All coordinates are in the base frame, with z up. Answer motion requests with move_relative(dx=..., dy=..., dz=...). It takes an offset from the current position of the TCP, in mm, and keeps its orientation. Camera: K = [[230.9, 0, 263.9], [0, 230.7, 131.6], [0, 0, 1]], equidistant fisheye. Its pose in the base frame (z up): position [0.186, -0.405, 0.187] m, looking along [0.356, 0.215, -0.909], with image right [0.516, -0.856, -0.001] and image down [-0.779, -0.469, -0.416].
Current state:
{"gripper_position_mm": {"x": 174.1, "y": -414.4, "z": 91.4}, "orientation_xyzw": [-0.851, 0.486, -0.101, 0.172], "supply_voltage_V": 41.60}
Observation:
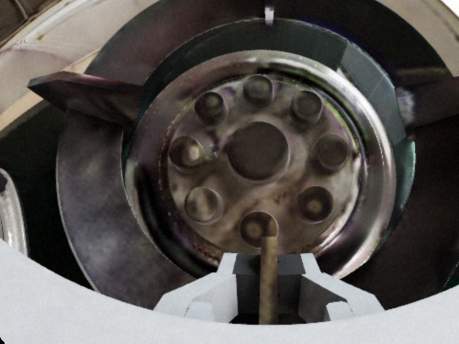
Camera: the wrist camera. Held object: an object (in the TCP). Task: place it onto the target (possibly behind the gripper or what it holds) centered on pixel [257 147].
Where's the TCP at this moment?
{"x": 174.1, "y": -414.4, "z": 91.4}

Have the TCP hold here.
move_relative(dx=0.0, dy=0.0, dz=0.0)

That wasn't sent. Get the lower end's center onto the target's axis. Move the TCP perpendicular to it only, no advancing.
move_relative(dx=-5.8, dy=4.8, dz=0.0)
